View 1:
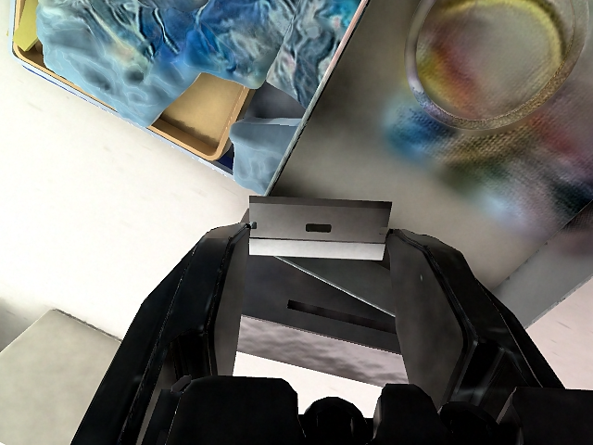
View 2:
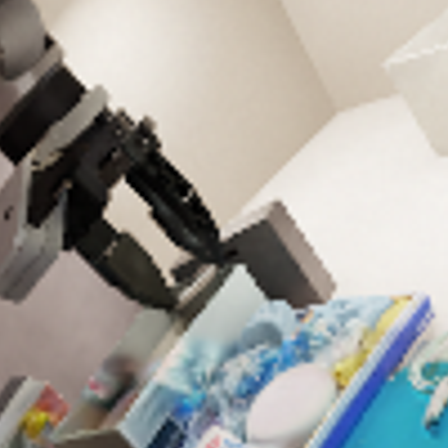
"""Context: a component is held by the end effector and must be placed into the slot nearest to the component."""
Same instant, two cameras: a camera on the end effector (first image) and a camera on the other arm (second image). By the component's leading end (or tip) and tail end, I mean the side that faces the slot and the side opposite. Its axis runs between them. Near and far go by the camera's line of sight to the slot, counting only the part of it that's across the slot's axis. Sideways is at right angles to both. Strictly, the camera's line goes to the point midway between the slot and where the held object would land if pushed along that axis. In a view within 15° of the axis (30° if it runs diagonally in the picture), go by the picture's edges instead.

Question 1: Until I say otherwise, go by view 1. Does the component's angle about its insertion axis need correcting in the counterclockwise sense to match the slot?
No.
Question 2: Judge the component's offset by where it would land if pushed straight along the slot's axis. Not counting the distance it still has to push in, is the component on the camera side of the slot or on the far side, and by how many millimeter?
On the camera side, 8.7 mm.
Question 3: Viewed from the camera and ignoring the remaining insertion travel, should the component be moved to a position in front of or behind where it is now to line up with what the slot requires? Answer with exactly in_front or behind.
behind
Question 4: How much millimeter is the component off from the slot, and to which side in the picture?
14.8 mm to the left
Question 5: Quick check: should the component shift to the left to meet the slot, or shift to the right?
It should shift to the right.
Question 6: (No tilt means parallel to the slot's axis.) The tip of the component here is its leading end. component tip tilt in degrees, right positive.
7
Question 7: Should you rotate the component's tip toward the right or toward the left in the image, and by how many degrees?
Toward the left, 7°
